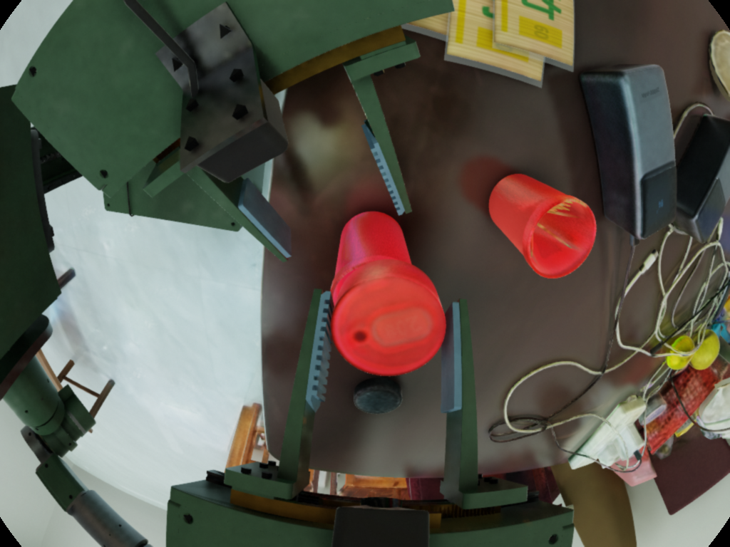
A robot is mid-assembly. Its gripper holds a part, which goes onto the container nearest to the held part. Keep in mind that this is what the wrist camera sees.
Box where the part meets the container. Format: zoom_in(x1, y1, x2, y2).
zoom_in(290, 180, 510, 400)
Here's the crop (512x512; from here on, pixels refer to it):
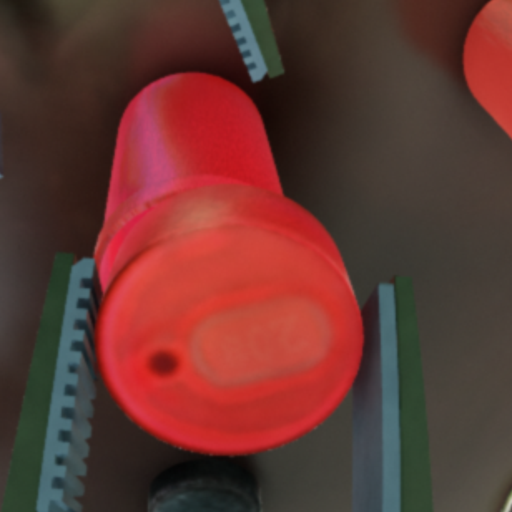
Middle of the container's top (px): (199, 285)
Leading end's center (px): (228, 298)
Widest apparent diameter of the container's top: 216 px
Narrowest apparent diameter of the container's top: 174 px
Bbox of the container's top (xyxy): [91, 190, 307, 365]
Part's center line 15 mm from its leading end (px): (228, 332)
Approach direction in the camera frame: [0.00, -0.51, 0.86]
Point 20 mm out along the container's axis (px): (203, 345)
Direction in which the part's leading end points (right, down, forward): [0.06, -0.33, 0.94]
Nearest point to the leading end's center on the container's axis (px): (200, 300)
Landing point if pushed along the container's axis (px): (226, 284)
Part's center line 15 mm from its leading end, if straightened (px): (233, 344)
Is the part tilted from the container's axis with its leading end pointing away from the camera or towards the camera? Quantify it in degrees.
12° away
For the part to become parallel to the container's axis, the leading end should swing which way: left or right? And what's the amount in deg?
3° left
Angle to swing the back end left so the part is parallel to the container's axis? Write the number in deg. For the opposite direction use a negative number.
-3
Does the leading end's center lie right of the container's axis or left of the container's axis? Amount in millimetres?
5.9 mm right
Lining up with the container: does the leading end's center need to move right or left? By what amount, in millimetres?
5.9 mm left
